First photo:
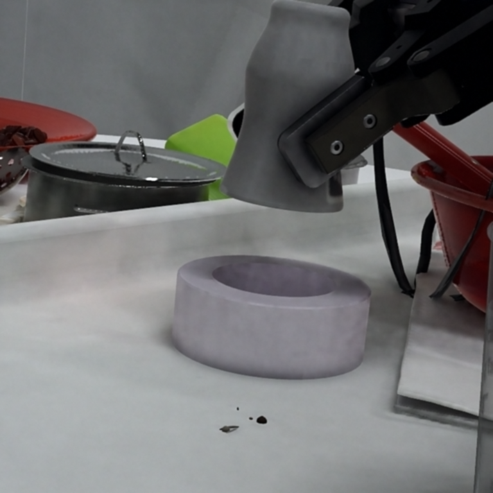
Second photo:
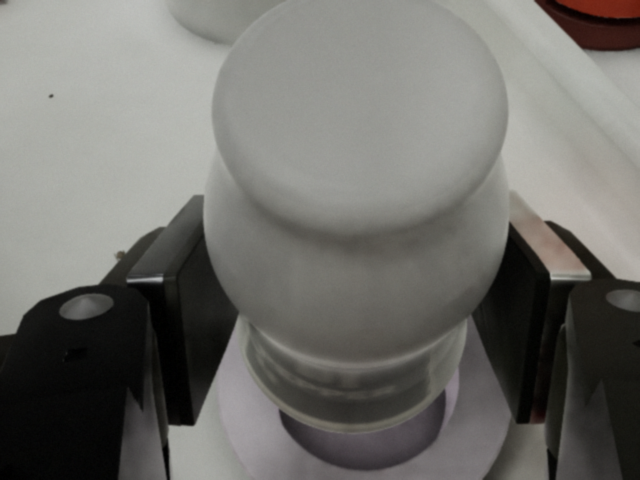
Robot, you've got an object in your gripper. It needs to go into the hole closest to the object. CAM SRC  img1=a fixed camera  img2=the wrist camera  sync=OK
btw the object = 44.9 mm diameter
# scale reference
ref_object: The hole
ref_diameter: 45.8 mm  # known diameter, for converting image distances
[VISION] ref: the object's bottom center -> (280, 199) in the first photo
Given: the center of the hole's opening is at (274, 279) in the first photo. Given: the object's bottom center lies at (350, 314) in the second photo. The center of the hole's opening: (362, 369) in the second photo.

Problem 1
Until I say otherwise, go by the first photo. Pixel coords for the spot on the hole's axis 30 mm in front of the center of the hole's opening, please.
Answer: (282, 199)

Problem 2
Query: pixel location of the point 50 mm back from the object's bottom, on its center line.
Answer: (303, 59)

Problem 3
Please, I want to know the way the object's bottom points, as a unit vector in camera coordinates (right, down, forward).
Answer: [-0.15, 0.97, 0.19]

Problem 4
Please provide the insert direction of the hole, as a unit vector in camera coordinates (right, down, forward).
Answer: [-0.10, 0.97, 0.23]

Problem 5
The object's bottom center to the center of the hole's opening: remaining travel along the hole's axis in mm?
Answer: 30.5 mm

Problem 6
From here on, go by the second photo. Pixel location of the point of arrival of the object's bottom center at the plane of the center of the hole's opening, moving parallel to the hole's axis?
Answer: (350, 360)

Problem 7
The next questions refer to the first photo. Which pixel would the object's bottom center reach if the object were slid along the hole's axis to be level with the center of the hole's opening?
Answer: (272, 281)

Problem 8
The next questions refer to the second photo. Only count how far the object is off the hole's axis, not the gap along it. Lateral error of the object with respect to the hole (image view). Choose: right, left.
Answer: Left

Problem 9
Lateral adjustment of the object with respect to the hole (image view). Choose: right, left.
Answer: Right

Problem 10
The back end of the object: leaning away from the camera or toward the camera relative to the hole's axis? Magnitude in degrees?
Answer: Toward, 3.5 deg

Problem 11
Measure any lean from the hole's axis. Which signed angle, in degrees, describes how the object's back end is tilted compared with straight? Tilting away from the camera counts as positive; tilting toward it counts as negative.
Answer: -3.5°

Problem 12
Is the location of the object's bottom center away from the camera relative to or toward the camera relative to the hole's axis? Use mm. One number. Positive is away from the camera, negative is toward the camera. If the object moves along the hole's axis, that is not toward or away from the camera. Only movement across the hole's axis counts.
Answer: 1.9

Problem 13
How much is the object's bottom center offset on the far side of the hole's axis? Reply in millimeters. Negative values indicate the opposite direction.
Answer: 1.9

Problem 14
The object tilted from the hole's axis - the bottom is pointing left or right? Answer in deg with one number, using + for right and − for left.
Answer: -0.8

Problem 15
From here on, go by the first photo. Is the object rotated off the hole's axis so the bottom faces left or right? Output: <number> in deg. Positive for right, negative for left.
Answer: -3.0

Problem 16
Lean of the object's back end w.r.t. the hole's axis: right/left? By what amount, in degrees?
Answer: Right, 3.0 deg
